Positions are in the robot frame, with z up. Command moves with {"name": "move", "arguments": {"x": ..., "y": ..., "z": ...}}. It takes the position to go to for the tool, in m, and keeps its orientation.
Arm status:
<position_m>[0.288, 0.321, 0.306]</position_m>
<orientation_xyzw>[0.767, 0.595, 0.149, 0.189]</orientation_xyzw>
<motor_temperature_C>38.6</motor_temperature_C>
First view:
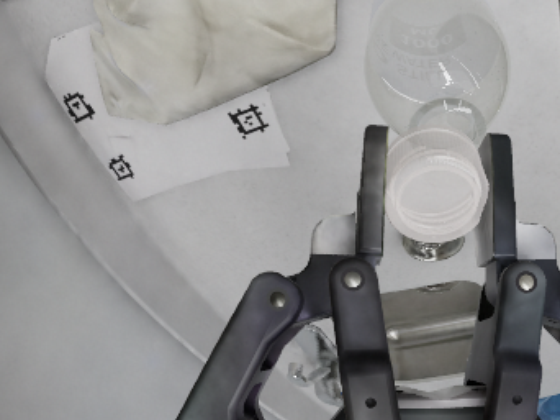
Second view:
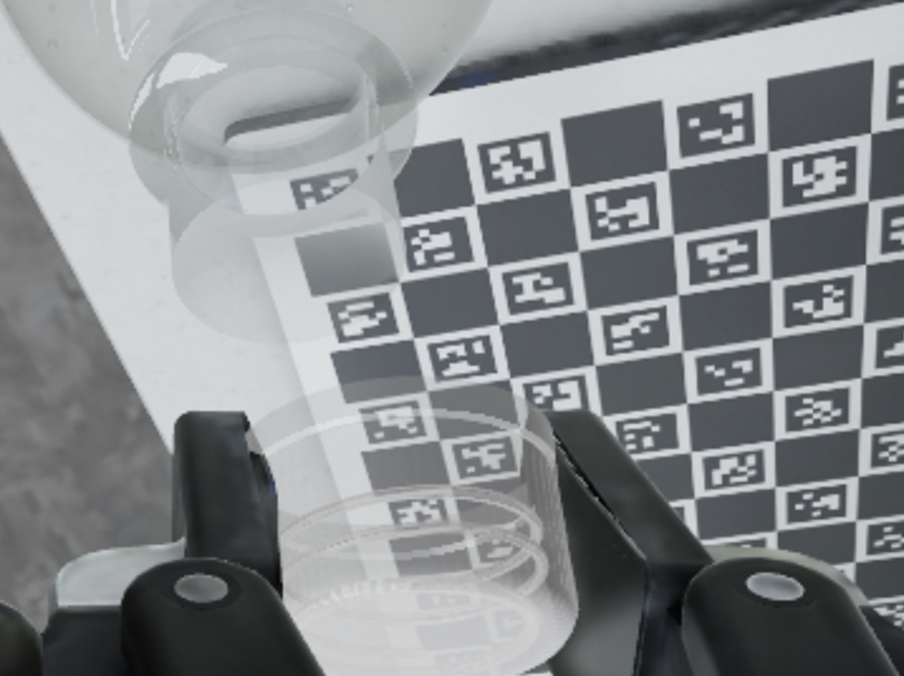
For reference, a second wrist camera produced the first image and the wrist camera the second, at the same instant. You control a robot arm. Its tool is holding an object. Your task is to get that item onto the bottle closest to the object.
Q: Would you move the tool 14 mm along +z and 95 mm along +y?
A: {"name": "move", "arguments": {"x": 0.288, "y": 0.416, "z": 0.320}}

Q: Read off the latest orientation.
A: [0.767, 0.595, 0.149, 0.189]

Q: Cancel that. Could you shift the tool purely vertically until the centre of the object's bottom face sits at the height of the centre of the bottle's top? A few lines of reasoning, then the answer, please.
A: Now at [0.288, 0.321, 0.306]
Move by [0.000, 0.000, -0.034]
x: 0.288 + 0.000 = 0.288
y: 0.321 + 0.000 = 0.321
z: 0.306 - 0.034 = 0.272
So: {"name": "move", "arguments": {"x": 0.288, "y": 0.321, "z": 0.272}}
